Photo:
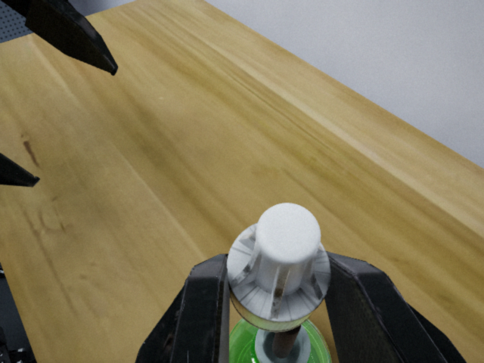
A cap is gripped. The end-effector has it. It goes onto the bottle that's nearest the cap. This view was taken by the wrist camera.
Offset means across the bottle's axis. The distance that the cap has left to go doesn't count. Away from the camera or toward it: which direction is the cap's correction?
Toward the camera.

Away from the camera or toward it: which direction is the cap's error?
Away from the camera.

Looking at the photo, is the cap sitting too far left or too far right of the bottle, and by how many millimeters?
Too far left, 7.6 mm

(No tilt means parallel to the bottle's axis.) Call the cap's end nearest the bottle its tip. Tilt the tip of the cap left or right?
Right

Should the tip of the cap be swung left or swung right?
It should be swung right.

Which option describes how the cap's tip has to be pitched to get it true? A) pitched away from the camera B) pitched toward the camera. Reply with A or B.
B

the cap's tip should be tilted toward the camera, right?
yes

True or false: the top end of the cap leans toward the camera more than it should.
True
